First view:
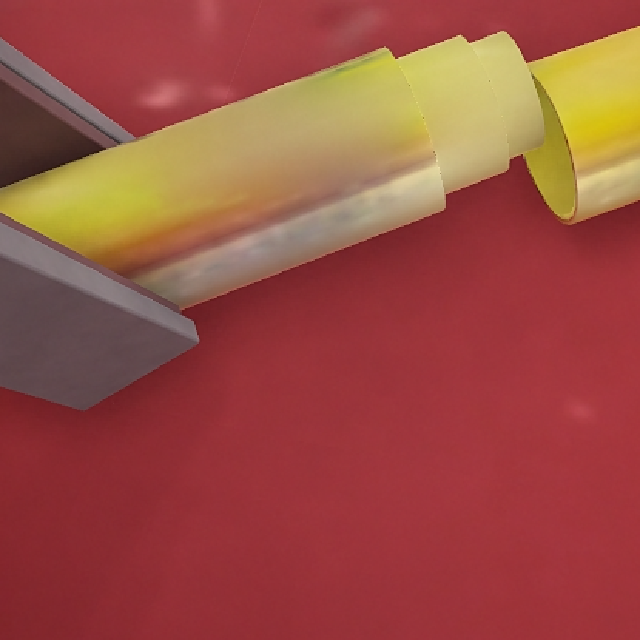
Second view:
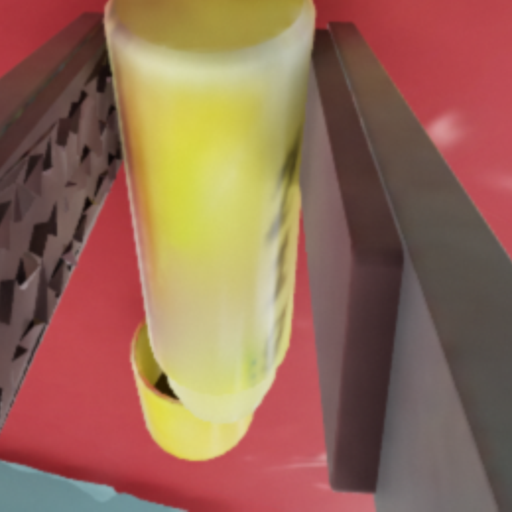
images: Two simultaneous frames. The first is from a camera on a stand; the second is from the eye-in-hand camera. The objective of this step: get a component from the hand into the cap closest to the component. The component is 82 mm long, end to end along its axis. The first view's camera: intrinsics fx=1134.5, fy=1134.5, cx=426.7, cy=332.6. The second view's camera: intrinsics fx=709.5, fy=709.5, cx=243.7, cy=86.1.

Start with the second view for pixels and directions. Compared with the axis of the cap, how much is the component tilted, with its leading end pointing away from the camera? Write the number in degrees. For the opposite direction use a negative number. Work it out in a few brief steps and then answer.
Leading end at [221, 377]
50 mm back along its center line: [215, 193]
If it were straight, that would be at [212, 211]
The difference has a component of 18.3 px farther from the camera
At about 5.66 px/mm, that's 18.3 / 5.66 = 3.2 mm
Its tail end leans asin(3.2 / 50) = 4° that way, so its leading end points closer to the camera
Answer: -4

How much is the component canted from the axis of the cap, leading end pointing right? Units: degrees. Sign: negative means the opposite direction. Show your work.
Leading end at [221, 377]
50 mm back along its center line: [215, 193]
If it were straight, that would be at [212, 211]
The difference has a component of 5.0 px right
At about 7.14 px/mm, that's 5.0 / 7.14 = 0.7 mm
Its tail end leans asin(0.7 / 50) = 1° that way, so its leading end points left
Answer: -1

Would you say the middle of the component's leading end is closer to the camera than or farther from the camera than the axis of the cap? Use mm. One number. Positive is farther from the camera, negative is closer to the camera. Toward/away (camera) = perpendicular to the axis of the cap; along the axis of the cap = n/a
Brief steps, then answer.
The second view: leading end at [221, 377], cap at [193, 346]
The first view: leading end at [520, 89], cap at [543, 146]
Let g be the gap along the axis, d the offset away from the second view's camera, and s the offset to the right in the second view
s ≈ 4.9 mm
In the second view it looks -6.1 mm out along the axis: 0.46 g + 0.88 d - 0.03 s = -6.1
In the first view it looks 0.6 mm out along the axis: 0.96 g + 0.21 d + 0.19 s = 0.6
Solving: g = 1.3 mm, d = -7.4 mm
Answer: -7.4
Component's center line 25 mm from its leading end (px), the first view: [357, 151]
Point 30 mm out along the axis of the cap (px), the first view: [350, 212]
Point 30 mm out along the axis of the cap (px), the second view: [183, 258]
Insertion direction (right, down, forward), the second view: [0.00, 0.74, 0.67]
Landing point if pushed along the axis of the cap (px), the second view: [221, 381]
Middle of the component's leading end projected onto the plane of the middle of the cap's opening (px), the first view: [529, 86]
